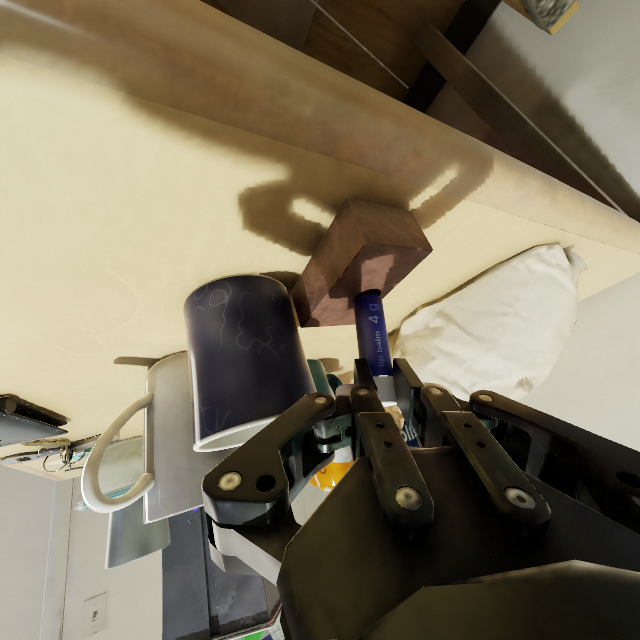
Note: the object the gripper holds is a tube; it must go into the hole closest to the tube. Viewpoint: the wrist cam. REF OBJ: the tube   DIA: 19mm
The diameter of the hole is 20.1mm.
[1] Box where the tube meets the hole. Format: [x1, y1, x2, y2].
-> [300, 250, 450, 400]
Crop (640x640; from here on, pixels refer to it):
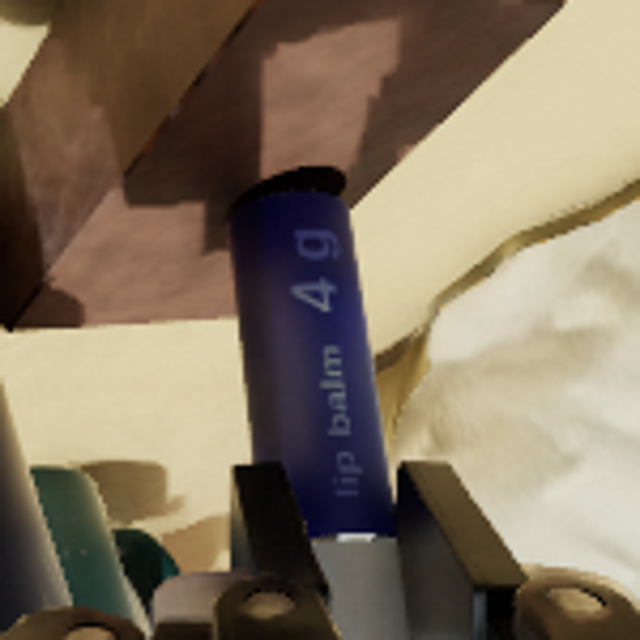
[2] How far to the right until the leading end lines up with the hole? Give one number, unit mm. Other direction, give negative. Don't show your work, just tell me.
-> 0.5
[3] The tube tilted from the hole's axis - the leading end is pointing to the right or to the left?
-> Right
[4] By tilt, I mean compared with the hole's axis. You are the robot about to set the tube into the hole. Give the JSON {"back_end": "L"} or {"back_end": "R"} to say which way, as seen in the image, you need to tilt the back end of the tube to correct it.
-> {"back_end": "R"}
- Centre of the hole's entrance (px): (285, 201)
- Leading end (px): (288, 217)
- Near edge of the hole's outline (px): (274, 175)
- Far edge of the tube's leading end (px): (297, 242)
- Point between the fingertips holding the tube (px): (334, 528)
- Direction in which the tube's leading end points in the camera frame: [-0.05, -0.91, 0.40]
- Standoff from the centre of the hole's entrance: 2.9 mm
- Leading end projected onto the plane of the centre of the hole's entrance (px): (281, 202)
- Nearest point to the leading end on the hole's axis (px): (291, 217)
